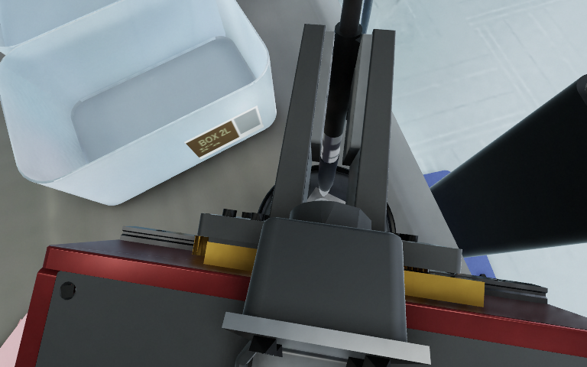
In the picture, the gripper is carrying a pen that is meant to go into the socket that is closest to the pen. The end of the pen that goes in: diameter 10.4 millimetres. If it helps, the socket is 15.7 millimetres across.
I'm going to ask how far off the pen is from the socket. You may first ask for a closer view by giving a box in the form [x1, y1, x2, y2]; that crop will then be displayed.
[280, 130, 380, 230]
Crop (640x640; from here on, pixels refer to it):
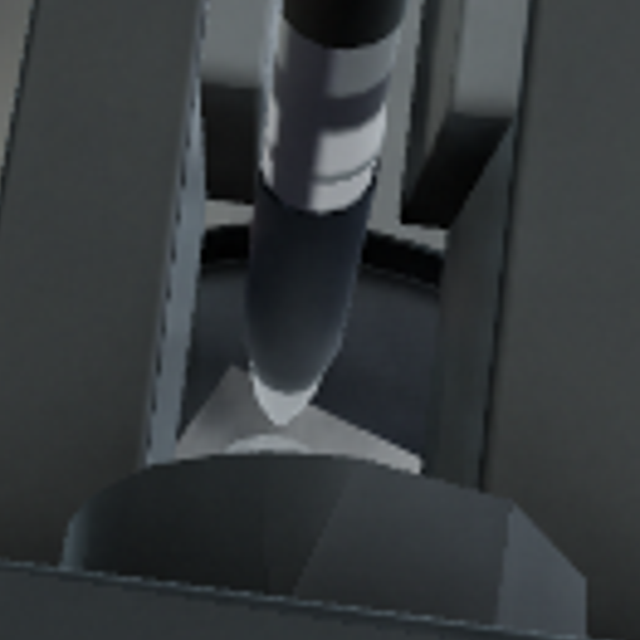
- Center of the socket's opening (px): (270, 493)
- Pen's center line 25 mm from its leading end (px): (295, 310)
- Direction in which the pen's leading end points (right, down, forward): [0.03, 0.46, 0.89]
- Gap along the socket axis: 8 mm
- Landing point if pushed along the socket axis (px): (274, 449)
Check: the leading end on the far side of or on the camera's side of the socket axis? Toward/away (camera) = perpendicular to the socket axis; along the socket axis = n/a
Far side
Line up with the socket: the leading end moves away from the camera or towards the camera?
Towards
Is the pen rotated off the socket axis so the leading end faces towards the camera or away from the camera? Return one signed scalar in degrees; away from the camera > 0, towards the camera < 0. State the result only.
7
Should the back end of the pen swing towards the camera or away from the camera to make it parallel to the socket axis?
Away
